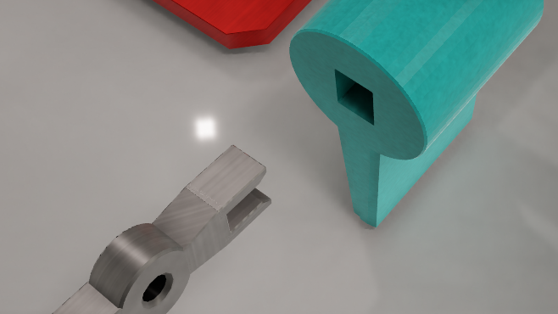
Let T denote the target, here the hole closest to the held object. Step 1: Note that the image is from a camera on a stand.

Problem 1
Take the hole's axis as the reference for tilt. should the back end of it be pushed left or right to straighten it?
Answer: right
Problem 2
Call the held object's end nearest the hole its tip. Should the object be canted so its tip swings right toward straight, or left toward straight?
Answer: Left
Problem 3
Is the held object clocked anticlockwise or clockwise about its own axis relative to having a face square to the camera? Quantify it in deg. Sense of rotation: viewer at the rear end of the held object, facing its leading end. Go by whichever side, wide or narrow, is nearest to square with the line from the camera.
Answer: anticlockwise, 31°
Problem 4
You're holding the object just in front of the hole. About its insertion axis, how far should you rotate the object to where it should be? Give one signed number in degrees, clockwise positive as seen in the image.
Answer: +4°
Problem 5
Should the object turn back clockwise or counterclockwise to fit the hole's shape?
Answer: clockwise
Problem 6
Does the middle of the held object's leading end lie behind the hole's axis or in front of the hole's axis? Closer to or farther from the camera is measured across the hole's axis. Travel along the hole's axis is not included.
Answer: in front
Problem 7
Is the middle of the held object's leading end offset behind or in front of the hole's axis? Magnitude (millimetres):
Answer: in front, 7.2 mm
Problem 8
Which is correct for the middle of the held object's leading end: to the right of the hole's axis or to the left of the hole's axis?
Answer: left
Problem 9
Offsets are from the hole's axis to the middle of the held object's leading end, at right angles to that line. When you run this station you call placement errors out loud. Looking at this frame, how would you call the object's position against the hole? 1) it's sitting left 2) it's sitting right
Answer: 1
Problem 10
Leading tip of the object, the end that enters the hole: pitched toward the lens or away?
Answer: Away
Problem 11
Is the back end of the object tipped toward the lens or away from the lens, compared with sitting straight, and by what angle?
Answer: Toward the lens, 5°
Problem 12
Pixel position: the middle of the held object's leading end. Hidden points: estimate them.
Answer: (252, 173)
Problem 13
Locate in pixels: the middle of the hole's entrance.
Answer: (354, 97)
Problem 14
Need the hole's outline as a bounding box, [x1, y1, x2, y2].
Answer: [334, 68, 374, 125]
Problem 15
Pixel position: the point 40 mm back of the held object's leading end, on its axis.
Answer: (115, 299)
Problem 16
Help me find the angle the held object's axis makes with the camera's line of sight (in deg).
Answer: 68°
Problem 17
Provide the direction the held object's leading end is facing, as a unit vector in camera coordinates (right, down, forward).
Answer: [0.68, -0.61, 0.40]
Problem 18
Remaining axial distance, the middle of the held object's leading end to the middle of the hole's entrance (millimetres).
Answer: 32.5 mm
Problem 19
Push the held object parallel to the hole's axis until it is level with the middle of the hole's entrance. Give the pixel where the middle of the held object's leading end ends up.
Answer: (348, 73)
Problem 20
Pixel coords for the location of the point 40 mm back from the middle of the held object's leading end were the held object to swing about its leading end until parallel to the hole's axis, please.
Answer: (122, 310)
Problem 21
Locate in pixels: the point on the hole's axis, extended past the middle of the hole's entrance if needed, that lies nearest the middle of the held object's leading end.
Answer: (262, 195)
